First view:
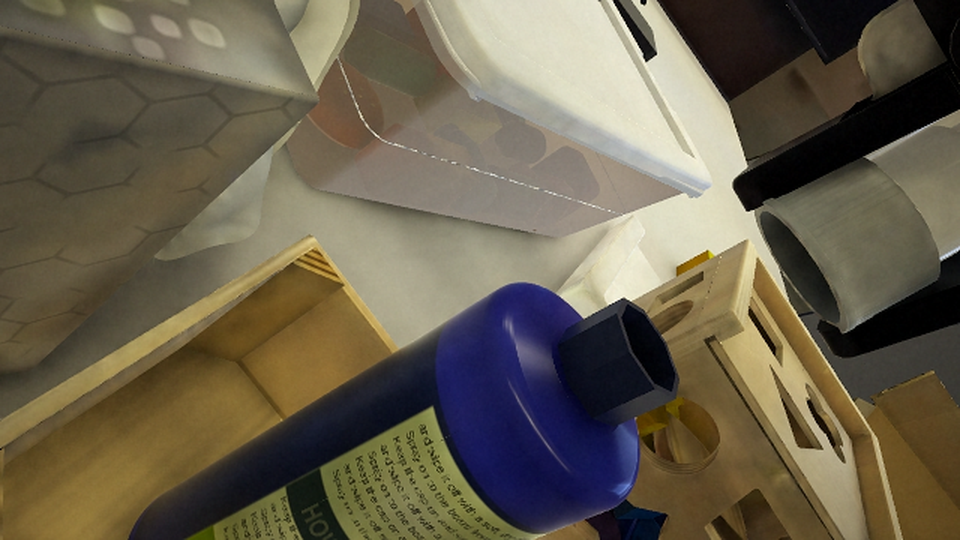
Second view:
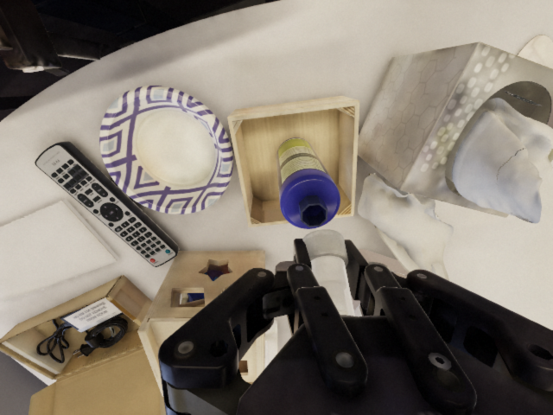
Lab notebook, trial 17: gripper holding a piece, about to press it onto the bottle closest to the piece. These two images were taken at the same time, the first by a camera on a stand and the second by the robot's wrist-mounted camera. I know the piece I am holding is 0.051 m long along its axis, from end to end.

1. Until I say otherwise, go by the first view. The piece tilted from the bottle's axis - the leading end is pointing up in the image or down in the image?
Down

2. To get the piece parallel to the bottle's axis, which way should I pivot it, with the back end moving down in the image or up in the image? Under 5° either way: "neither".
neither

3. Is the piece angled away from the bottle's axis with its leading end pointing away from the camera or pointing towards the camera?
Towards

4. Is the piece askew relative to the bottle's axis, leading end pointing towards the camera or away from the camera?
Towards
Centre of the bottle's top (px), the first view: (649, 346)
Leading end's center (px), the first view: (797, 267)
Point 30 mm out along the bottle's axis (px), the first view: (793, 275)
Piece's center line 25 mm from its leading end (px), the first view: (927, 193)
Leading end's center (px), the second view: (322, 241)
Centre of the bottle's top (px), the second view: (314, 215)
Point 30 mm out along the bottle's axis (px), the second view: (321, 238)
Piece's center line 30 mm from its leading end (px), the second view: (328, 285)
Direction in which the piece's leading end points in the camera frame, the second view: [0.00, -0.74, 0.68]
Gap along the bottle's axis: 31.1 mm
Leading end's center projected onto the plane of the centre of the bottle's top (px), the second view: (314, 217)
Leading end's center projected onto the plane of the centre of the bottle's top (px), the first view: (649, 341)
